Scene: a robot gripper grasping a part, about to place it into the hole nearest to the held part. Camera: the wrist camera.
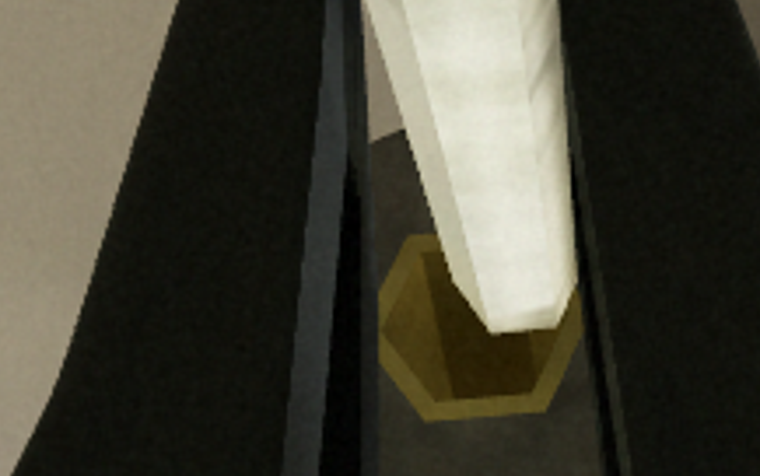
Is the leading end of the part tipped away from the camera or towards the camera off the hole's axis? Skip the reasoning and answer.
away
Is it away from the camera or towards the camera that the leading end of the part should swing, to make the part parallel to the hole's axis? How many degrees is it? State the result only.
16° towards
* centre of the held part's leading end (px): [518, 273]
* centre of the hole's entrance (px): [475, 321]
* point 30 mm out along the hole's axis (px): [438, 133]
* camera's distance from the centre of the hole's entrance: 23.1 cm
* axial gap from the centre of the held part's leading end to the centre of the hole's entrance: 2.4 mm
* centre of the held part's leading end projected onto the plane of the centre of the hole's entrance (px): [520, 286]
